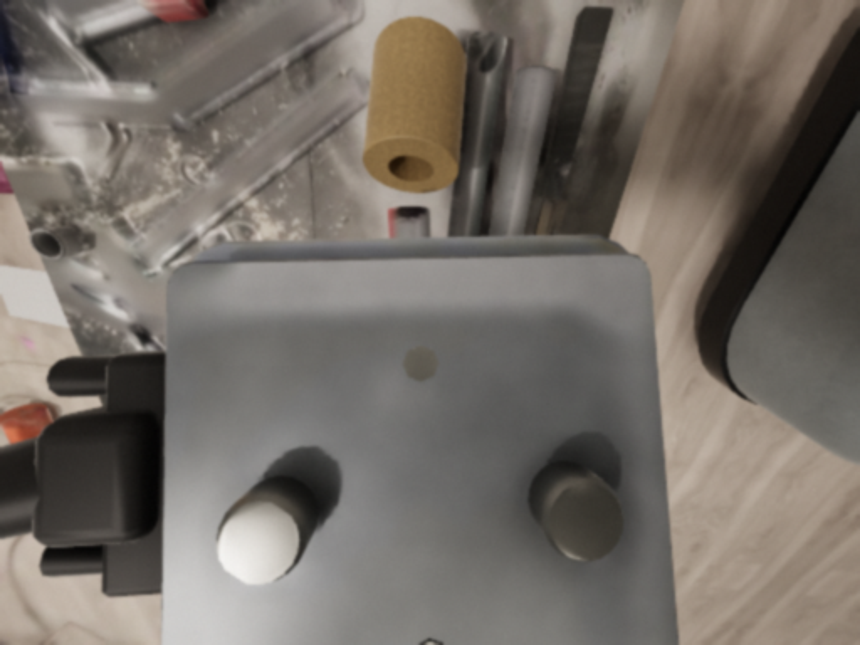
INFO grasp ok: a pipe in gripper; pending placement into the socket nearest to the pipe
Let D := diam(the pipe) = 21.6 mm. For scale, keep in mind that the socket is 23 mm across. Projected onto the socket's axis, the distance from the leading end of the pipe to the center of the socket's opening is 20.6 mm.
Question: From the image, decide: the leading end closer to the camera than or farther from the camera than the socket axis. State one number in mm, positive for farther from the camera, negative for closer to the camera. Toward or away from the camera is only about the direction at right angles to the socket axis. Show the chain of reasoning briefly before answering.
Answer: Leading end at (408, 210), socket at (411, 169)
Gap along the axis ≈ 20.6 mm
Pushed straight in, it lands at (412, 171)
Its miss has a component of 1.8 px farther from the camera
Scale that way ≈ 1.1 px/mm
Offset = 1.8 / 1.1 = 1.6 mm
Answer: 1.6
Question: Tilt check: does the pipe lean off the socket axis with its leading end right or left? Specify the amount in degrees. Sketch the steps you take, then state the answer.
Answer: Leading end at (408, 210)
10 mm back along its center line: (409, 230)
If it were straight, that would be at (407, 229)
The difference has a component of 2.7 px right
At about 1.97 px/mm, that's 2.7 / 1.97 = 1.4 mm
Its tail end leans asin(1.4 / 10) = 8° that way, so its leading end points left
Answer: Left, 8°
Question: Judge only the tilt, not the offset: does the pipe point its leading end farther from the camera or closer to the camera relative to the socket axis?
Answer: Closer
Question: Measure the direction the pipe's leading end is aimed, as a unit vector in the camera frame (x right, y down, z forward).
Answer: [-0.04, -0.98, -0.18]
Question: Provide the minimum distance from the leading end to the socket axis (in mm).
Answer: 1.8 mm
